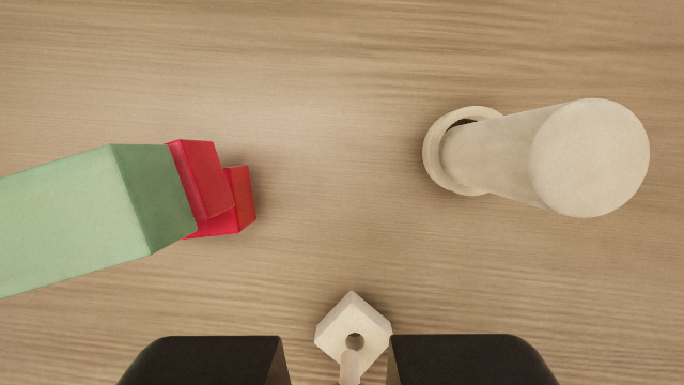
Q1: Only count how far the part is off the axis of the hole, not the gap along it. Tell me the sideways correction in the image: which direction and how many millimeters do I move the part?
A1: Right, 2.7 mm

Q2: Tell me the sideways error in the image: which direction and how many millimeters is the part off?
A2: Left, 2.7 mm

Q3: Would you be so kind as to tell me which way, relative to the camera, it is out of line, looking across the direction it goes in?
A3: Away from the camera

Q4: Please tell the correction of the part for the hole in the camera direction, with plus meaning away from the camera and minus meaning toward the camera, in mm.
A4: -3.3 mm

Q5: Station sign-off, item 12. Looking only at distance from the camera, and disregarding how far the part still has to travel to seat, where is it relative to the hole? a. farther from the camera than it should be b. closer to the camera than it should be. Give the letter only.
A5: a
